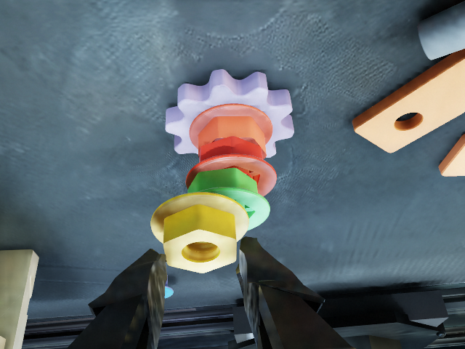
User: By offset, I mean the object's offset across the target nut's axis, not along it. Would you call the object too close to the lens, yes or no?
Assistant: Yes

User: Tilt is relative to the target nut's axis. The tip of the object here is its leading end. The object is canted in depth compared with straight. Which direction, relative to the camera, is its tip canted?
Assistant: Away from the camera

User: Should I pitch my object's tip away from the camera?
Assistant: No.

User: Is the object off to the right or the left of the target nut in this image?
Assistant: The left

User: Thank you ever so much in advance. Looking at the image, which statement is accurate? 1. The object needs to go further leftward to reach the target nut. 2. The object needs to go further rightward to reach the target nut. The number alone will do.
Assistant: 2
